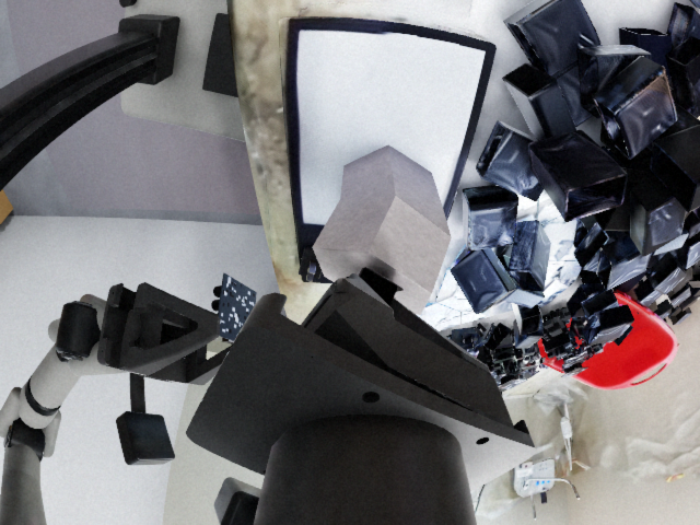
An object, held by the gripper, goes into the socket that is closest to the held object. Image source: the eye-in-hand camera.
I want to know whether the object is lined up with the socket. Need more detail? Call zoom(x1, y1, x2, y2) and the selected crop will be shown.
zoom(320, 210, 440, 330)
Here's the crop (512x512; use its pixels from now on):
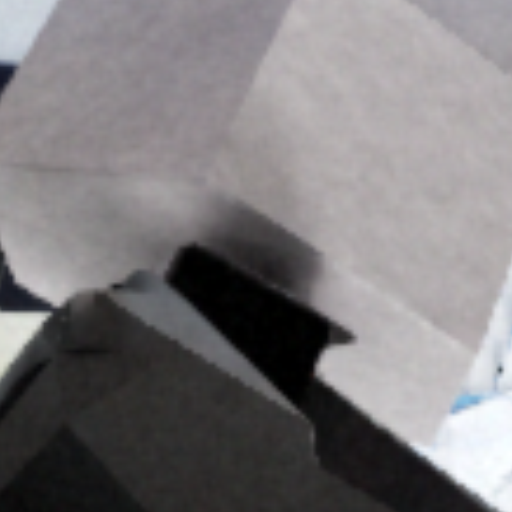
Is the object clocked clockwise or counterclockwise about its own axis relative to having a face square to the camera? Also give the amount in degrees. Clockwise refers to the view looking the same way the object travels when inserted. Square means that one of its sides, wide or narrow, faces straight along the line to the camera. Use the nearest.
Clockwise, 11°
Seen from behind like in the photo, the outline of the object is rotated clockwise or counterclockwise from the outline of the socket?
counterclockwise
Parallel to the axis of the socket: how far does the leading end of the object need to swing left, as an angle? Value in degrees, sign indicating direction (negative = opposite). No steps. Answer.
1
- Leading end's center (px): x=212, y=315
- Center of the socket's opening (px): x=213, y=316
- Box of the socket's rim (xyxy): [86, 243, 363, 372]
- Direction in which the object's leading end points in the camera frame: [0.43, -0.82, 0.37]
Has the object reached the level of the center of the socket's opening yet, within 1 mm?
Yes
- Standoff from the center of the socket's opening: 1 mm
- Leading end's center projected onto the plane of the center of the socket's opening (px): x=215, y=310
